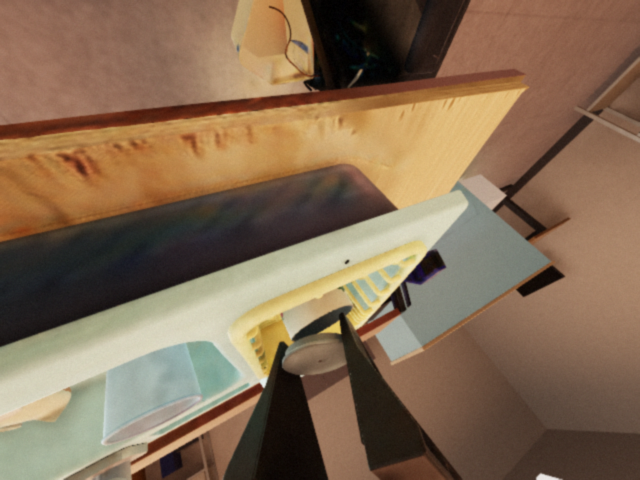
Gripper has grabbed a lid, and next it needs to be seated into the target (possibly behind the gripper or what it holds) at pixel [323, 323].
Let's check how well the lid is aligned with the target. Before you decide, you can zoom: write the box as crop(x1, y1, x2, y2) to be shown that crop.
crop(210, 250, 360, 400)
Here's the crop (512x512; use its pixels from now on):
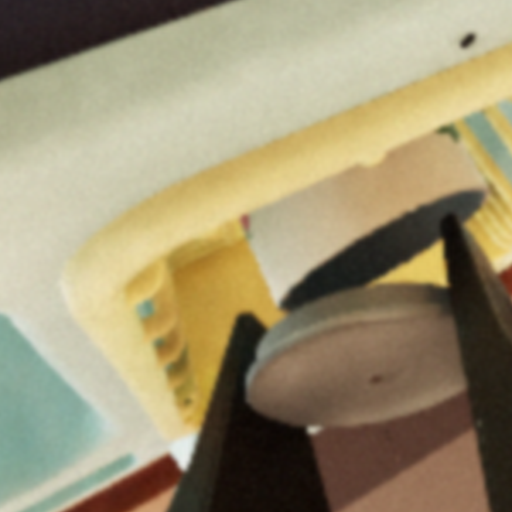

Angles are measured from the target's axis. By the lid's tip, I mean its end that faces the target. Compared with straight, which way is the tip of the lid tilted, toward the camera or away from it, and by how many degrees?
Away from the camera, 17°

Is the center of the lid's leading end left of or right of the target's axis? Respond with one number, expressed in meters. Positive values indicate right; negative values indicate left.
-0.010

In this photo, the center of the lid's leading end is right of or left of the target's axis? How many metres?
0.010 m left

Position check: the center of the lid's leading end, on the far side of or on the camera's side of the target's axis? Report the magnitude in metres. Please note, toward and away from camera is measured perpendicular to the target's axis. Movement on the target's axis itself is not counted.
Hard to tell from this view: probably between 0.001 m to the camera's side and 0.012 m to the far side. I'd look again from closer, or from another side.

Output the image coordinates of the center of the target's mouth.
(387, 249)

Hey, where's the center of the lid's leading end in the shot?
(368, 336)

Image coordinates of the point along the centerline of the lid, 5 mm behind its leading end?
(373, 364)

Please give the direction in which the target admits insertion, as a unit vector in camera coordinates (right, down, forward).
[-0.46, -0.75, 0.47]

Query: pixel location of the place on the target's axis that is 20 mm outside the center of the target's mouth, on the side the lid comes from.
(441, 354)

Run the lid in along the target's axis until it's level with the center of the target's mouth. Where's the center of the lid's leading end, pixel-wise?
(343, 284)

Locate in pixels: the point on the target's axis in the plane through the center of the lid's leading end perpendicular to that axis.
(414, 302)

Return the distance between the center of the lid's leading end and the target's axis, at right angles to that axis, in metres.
0.013
